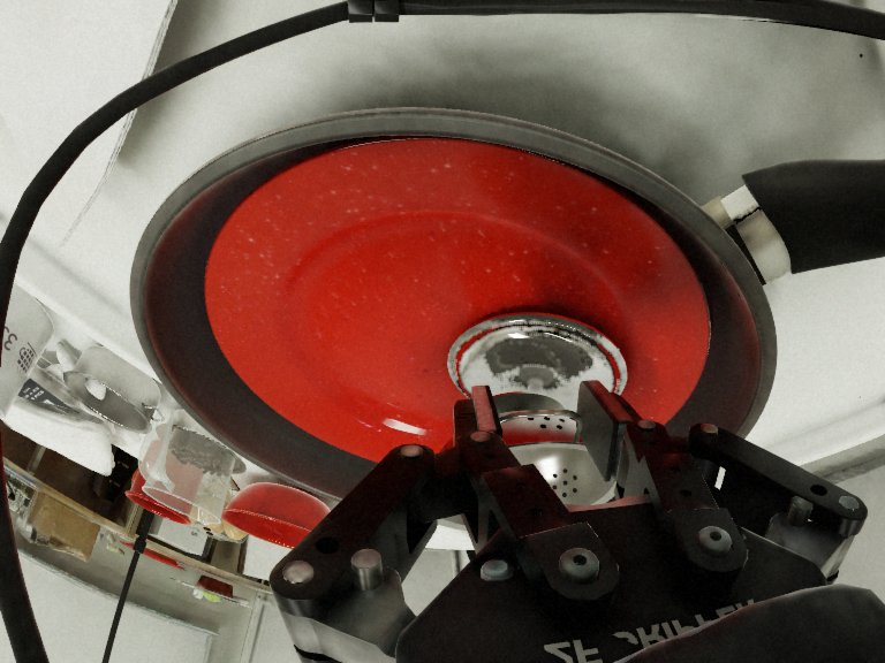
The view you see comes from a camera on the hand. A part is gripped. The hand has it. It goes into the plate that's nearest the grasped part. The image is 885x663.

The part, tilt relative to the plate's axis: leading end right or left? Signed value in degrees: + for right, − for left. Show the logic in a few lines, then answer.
Leading end at (511, 424)
10 mm back along its center line: (514, 441)
If it were straight, that would be at (510, 441)
The difference has a component of 3.1 px right
At about 2.01 px/mm, that's 3.1 / 2.01 = 1.5 mm
Its rear end leans asin(1.5 / 10) = 9° that way, so its leading end points left
Answer: -9

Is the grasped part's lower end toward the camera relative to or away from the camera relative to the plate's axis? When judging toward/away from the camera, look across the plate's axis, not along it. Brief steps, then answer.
Leading end at (511, 424), plate at (446, 378)
Gap along the axis ≈ 14.9 mm
Pushed straight in, it lands at (513, 399)
Its miss has a component of 14.1 px away from the camera
Scale that way ≈ 1.07 px/mm
Offset = 14.1 / 1.07 = 13.2 mm
Answer: Away

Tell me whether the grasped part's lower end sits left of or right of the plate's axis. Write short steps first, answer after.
Leading end at (511, 424), plate at (446, 378)
Gap along the axis ≈ 14.9 mm
Pushed straight in, it lands at (513, 399)
Its miss has a component of 68.7 px right
Scale that way ≈ 1.95 px/mm
Offset = 68.7 / 1.95 = 35.2 mm
Answer: Right

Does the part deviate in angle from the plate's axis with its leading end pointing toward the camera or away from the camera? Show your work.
Leading end at (511, 424)
10 mm back along its center line: (514, 441)
If it were straight, that would be at (510, 441)
The difference has a component of 0.5 px toward the camera
At about 0.93 px/mm, that's 0.5 / 0.93 = 0.5 mm
Its rear end leans asin(0.5 / 10) = 3° that way, so its leading end points away from the camera
Answer: Away
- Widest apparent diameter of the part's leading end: 111 px
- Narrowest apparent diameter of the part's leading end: 58 px
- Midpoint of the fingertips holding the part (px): (532, 407)
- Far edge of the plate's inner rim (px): (447, 474)
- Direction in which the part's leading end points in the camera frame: [-0.02, -0.72, 0.69]
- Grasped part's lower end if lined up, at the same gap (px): (442, 403)
